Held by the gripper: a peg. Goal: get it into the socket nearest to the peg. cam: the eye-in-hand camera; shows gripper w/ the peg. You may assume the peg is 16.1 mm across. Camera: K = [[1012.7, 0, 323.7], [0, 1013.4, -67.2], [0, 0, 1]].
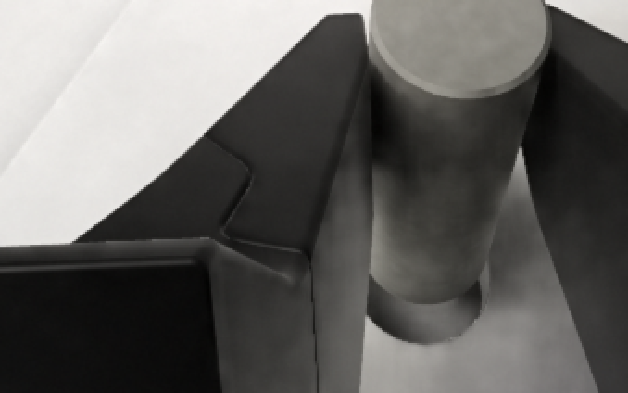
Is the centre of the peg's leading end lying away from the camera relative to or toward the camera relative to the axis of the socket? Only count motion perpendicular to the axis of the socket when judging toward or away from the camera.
away

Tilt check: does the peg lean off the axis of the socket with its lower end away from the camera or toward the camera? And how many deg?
0°

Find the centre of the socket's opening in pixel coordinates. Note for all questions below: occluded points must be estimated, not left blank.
[420, 272]

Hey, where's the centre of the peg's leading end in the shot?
[423, 241]

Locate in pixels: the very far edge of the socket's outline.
[436, 209]

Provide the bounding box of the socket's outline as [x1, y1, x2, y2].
[352, 206, 489, 342]

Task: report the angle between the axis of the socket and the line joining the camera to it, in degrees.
21°

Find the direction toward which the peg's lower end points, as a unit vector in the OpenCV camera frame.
[0.01, 0.64, 0.77]

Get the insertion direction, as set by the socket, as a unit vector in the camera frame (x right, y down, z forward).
[-0.02, 0.63, 0.78]

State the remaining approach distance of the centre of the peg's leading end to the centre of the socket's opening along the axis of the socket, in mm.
1.4 mm

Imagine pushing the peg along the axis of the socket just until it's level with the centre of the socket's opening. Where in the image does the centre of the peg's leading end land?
[422, 246]
